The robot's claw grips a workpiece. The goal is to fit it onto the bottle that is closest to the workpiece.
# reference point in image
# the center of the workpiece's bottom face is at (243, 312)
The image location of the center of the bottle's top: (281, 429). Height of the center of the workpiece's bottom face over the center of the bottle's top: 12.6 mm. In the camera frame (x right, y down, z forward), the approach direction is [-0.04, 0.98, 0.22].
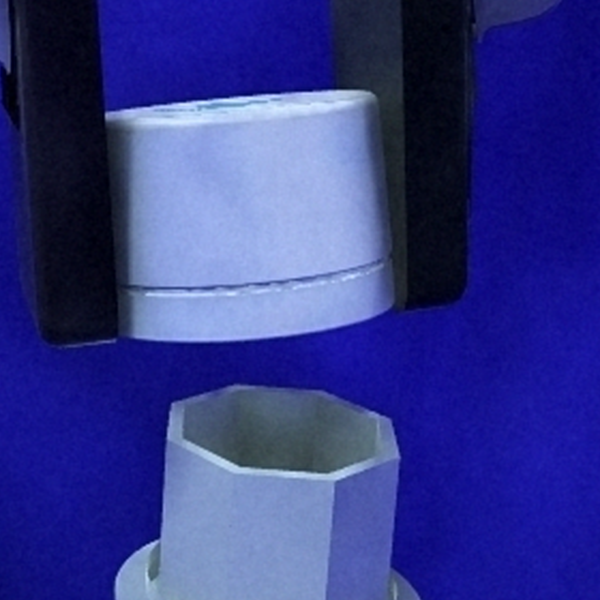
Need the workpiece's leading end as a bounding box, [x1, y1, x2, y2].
[95, 284, 395, 345]
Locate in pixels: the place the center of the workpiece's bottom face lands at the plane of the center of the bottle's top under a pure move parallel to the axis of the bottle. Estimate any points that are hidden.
(236, 430)
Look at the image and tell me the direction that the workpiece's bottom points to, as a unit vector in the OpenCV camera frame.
[0.09, 0.99, 0.08]
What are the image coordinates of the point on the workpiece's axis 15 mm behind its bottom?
(230, 162)
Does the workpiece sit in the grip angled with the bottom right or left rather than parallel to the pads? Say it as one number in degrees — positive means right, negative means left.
+1
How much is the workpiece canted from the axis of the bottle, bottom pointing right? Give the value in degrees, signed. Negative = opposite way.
+9
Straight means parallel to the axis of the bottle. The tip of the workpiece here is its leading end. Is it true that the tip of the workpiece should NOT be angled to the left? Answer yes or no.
no
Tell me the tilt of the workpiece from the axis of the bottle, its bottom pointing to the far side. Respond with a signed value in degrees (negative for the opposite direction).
-7
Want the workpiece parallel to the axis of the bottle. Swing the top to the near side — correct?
yes
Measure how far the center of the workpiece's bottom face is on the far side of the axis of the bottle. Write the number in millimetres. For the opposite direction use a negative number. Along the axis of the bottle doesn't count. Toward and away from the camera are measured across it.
-1.3
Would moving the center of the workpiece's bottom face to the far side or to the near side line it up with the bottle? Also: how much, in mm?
1.3 mm to the far side
